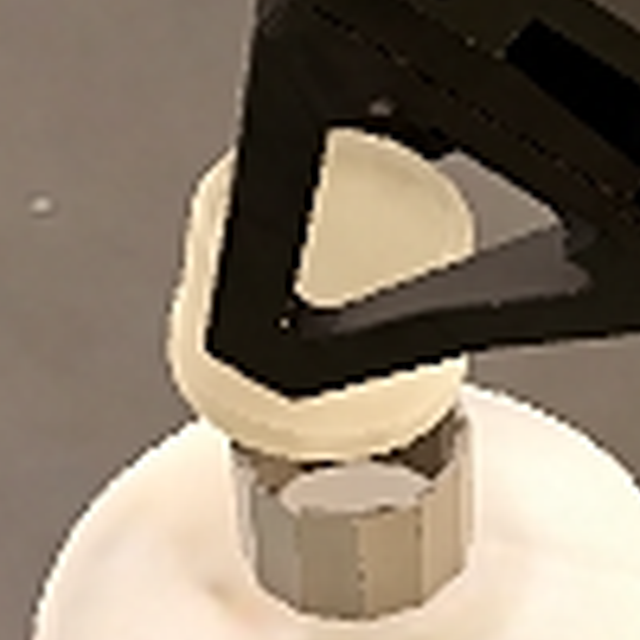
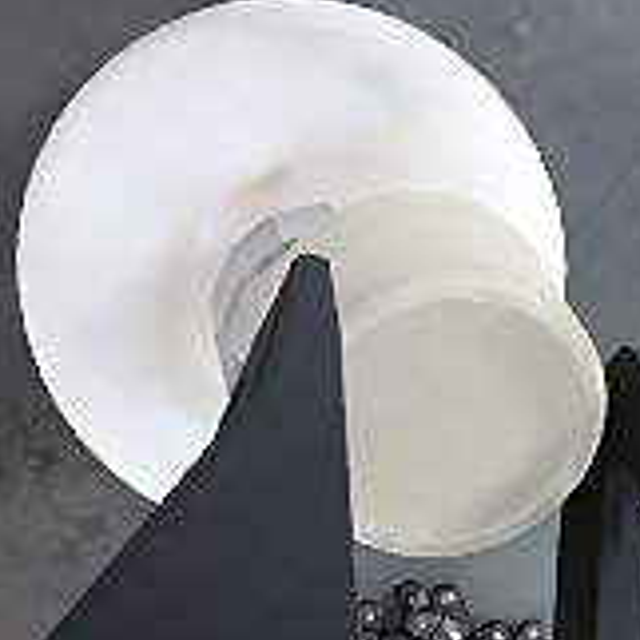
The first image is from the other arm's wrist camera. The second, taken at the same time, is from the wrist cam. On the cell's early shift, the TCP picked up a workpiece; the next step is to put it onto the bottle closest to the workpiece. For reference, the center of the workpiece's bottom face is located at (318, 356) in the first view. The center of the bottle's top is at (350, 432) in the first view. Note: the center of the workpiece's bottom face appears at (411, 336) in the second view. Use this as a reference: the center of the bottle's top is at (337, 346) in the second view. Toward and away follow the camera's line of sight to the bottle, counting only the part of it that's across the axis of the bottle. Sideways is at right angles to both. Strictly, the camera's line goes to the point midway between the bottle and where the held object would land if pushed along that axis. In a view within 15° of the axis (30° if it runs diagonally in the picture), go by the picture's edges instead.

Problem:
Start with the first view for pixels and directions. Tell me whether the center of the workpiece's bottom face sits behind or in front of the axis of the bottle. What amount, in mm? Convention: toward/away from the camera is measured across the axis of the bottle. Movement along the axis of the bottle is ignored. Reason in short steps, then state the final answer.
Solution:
The first view: leading end at (318, 356), bottle at (350, 432)
The second view: leading end at (411, 336), bottle at (337, 346)
Let g be the gap along the axis, d the offset away from the first view's camera, and s the offset to the right in the first view
s ≈ -3.6 mm
In the first view it looks 10.5 mm out along the axis: 0.7 g + 0.72 d = 10.5
In the second view it looks 9.1 mm across the axis (right is positive): 0.86 d - 0.51 s = 9.1
Solving: g = 6.3 mm, d = 8.4 mm
Answer: behind, 8.4 mm

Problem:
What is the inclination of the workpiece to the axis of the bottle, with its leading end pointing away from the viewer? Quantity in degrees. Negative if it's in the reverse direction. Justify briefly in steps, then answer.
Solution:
If it were straight, the workpiece would be seen about 46° from end-on
It's seen about 44° from end-on
Its rear end leans 46 - 44 = 2° toward the viewer, so its leading end points away from the viewer
Answer: 2

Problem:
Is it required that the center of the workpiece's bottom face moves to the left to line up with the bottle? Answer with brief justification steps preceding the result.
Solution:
Leading end at (318, 356), bottle at (350, 432)
Gap along the axis ≈ 6.3 mm
Pushed straight on, it lands at (320, 389)
Its miss has a component of 26.8 px to the left
Scale that way ≈ 7.41 px/mm
Offset = 26.8 / 7.41 = 3.6 mm
Answer: no
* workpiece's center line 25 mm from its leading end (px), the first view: (335, 222)
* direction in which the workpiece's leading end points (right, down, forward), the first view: [-0.18, 0.62, 0.77]
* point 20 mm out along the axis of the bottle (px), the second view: (362, 394)
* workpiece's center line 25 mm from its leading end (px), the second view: (448, 427)
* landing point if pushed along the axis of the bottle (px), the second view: (402, 323)
